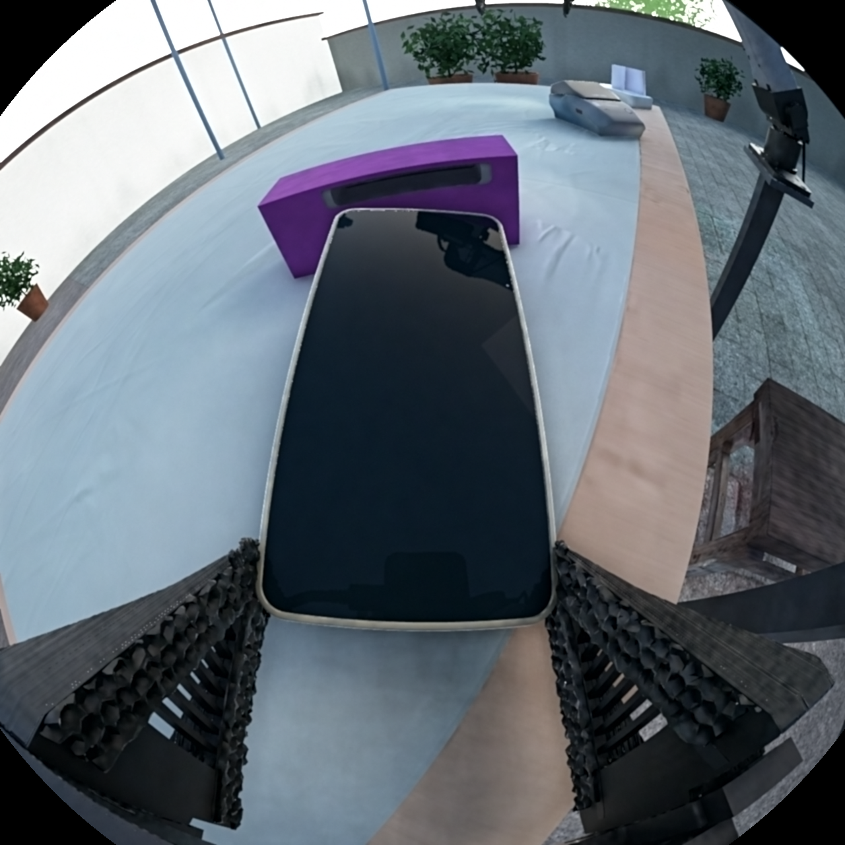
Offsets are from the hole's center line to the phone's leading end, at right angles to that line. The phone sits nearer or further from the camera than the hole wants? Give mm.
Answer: Further, 9.3 mm.
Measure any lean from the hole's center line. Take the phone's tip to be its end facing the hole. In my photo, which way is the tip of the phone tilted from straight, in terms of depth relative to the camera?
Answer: Toward the camera
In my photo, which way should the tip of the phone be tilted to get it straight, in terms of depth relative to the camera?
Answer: Away from the camera
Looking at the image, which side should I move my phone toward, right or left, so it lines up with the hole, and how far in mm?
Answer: Left, 8.0 mm
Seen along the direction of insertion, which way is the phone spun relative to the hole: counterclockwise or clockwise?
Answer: It's spun clockwise.
